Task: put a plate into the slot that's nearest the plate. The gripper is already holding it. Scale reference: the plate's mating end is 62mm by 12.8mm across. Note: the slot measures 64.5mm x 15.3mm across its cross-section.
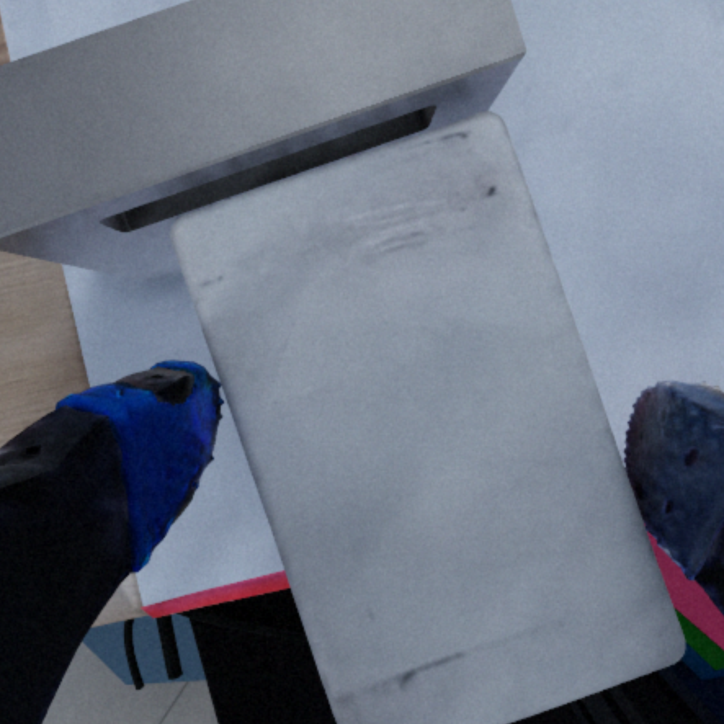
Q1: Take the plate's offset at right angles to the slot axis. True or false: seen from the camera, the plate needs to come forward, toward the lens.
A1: False
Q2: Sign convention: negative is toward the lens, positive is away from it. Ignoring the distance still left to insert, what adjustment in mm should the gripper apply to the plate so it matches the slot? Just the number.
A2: 5
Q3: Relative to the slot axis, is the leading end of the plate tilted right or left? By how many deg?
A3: 0°
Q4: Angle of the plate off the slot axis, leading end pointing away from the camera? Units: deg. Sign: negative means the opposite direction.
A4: 5
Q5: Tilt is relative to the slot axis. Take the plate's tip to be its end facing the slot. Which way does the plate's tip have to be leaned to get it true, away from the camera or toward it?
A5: Toward
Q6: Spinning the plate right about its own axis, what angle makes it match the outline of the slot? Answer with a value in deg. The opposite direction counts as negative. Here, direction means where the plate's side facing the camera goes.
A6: 0
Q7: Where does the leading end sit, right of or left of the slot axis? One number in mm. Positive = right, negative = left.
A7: 11
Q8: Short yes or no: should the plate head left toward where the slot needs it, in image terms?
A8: Yes
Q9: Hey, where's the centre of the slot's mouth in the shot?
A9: (272, 172)
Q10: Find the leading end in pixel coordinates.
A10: (334, 170)
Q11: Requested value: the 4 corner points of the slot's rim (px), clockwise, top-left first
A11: (95, 221), (438, 102), (428, 128), (124, 233)
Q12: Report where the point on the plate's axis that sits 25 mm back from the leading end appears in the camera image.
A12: (379, 300)
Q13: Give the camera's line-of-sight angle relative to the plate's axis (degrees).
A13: 72°
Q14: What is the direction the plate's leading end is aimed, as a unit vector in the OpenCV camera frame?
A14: [-0.33, -0.95, 0.00]
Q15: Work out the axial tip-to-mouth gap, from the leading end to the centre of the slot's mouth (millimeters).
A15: 5 mm
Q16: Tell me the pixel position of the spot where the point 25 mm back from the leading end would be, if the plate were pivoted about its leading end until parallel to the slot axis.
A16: (379, 301)
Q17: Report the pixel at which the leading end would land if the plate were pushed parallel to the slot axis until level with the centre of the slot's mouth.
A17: (325, 145)
